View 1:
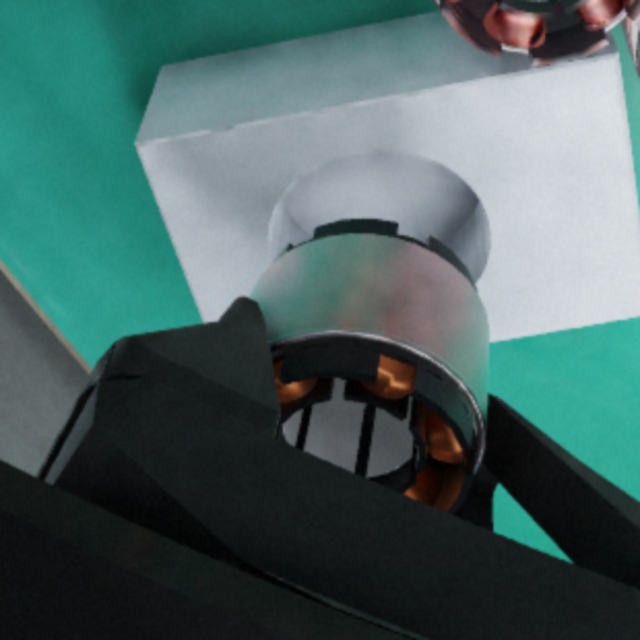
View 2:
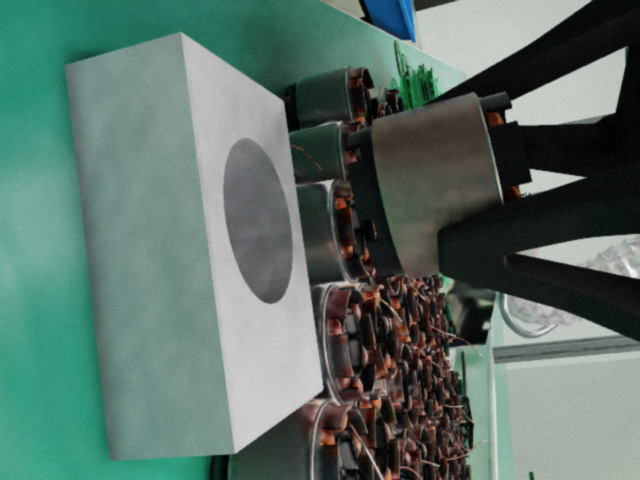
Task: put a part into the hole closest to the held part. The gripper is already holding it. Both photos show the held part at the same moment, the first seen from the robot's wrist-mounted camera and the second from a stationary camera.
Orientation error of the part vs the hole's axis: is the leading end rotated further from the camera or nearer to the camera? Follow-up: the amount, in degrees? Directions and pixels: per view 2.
Nearer, 3 degrees
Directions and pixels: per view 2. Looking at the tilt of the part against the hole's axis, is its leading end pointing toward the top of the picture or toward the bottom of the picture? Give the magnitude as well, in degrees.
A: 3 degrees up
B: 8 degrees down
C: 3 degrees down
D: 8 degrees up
C
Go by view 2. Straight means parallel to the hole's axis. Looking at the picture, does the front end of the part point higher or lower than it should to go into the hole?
lower
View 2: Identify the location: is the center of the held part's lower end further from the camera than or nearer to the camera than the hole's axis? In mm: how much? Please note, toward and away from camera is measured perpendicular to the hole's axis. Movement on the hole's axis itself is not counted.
Further, 6.4 mm
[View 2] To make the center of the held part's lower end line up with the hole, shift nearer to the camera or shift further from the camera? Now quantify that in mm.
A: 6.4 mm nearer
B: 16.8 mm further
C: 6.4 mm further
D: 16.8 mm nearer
A
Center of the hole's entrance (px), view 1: (379, 243)
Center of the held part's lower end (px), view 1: (370, 309)
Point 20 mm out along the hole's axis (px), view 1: (377, 304)
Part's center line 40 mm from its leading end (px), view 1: (345, 462)
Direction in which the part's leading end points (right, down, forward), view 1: [0.15, -0.46, 0.88]
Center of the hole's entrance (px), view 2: (262, 220)
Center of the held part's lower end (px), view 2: (368, 205)
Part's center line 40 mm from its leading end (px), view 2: (517, 170)
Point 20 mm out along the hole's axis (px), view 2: (330, 208)
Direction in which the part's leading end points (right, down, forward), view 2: [-0.95, 0.21, 0.24]
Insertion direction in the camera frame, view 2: [-0.94, 0.15, 0.29]
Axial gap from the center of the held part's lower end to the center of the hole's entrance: 29.0 mm
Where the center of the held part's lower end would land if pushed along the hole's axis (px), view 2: (271, 222)
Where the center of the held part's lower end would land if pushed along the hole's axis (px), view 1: (373, 218)
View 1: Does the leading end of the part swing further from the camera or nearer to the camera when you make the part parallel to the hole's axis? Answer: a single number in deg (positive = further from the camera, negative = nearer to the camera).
-2
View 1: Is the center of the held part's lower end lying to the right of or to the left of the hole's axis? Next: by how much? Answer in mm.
Left, 1.3 mm
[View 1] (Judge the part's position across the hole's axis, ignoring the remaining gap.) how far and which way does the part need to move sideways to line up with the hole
1.3 mm right
